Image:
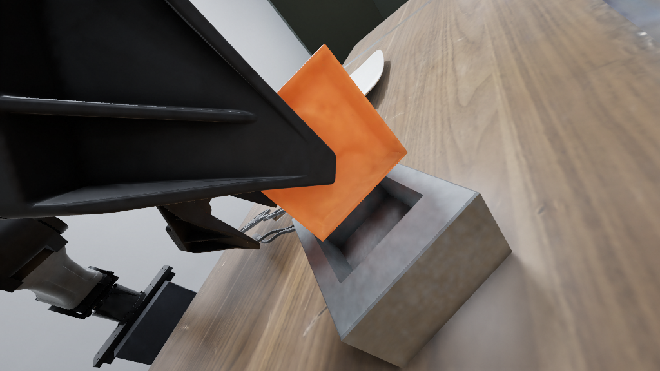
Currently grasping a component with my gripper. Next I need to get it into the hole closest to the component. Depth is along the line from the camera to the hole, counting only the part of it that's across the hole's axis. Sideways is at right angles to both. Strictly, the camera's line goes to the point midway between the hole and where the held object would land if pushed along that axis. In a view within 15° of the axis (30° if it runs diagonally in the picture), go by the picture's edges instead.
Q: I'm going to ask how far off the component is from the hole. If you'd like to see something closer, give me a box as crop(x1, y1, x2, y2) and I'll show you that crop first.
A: crop(220, 91, 500, 371)
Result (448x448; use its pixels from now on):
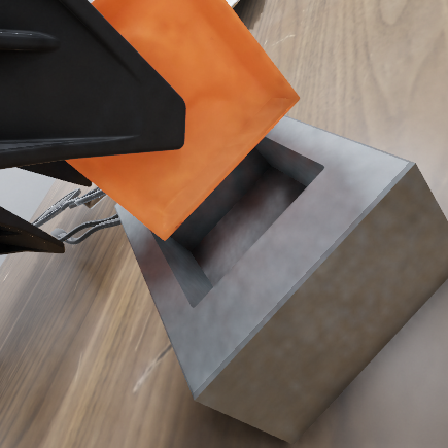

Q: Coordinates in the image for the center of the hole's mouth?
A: (216, 196)

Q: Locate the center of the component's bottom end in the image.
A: (199, 147)

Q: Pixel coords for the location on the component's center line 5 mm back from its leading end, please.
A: (190, 137)

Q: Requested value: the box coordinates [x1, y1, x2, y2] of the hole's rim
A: [142, 120, 326, 309]

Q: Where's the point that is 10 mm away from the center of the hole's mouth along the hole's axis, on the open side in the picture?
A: (198, 179)

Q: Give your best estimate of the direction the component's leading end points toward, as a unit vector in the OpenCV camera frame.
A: [0.67, 0.65, 0.37]

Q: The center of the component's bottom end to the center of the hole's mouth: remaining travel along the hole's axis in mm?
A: 15.9 mm

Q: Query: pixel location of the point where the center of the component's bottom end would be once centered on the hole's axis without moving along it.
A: (187, 169)

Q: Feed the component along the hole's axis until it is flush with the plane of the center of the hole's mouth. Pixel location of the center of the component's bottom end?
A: (226, 174)

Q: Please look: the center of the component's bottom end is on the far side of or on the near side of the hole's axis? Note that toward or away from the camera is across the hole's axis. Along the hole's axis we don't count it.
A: far side

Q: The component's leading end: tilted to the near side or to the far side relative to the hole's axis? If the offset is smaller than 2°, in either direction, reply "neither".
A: near side

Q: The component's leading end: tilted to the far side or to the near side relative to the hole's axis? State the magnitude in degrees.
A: near side, 6°

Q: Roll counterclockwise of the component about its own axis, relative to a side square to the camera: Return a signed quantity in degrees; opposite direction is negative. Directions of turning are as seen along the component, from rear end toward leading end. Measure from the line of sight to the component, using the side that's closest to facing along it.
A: +5
